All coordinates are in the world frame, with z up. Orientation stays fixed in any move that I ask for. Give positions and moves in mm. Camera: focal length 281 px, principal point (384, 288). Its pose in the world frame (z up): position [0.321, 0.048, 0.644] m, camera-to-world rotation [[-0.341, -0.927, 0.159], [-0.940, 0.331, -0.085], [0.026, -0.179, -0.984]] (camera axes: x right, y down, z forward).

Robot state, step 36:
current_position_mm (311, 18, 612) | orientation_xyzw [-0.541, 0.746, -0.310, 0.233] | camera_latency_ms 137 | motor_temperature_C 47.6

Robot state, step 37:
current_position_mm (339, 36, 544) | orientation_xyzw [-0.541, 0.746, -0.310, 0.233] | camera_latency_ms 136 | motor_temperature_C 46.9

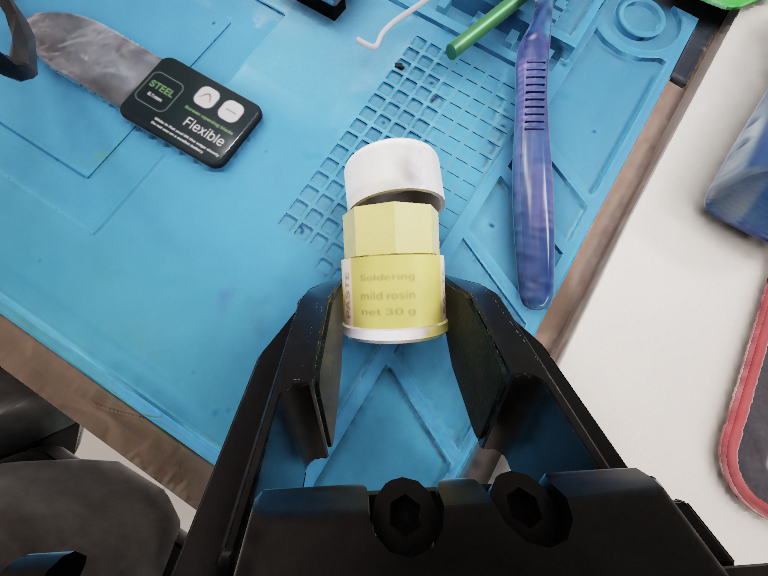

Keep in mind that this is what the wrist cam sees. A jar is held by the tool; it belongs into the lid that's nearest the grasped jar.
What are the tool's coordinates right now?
(339, 36, 544)
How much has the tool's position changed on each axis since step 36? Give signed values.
(28, 18, -68)
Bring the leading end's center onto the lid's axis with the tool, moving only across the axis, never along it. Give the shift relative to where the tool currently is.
(-1, -3, -10)
